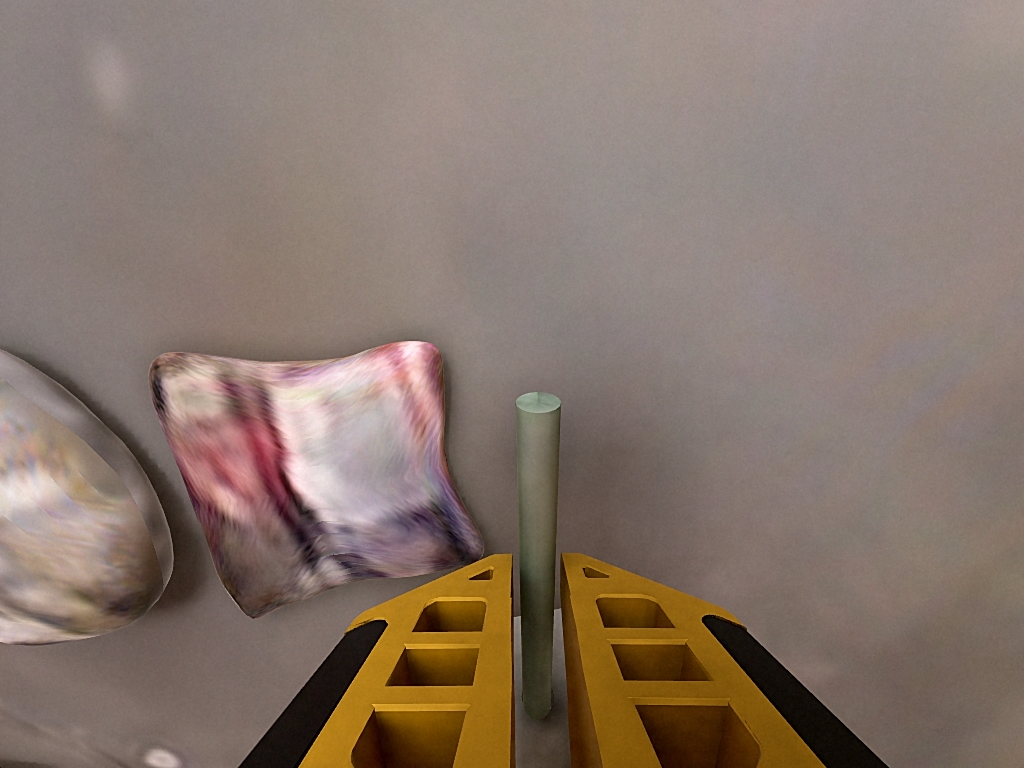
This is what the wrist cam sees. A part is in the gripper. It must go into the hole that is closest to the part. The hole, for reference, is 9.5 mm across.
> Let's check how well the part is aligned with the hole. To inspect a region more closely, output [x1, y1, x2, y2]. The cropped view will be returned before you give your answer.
[450, 608, 610, 768]
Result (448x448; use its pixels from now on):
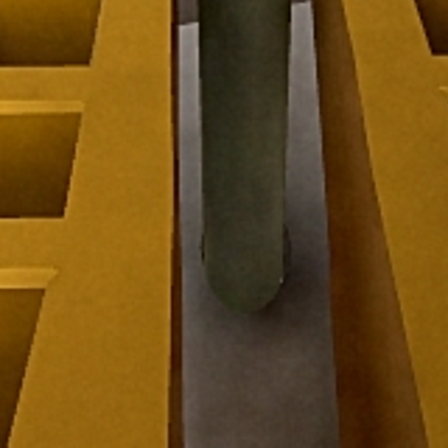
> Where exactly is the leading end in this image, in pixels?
(243, 264)
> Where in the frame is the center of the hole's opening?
(246, 246)
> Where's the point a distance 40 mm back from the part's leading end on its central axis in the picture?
(244, 7)
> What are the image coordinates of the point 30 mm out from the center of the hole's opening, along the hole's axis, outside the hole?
(242, 38)
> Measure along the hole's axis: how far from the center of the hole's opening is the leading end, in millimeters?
3.4 mm
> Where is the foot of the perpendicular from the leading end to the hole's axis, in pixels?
(245, 225)
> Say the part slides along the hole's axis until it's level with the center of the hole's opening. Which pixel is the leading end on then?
(243, 286)
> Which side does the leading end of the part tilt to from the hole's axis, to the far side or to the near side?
Far side
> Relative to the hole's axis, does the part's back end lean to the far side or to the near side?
Near side
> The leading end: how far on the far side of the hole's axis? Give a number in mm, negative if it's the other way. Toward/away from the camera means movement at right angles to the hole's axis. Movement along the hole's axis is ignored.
-3.7
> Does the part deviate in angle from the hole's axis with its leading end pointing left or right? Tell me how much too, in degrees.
Left, 1°
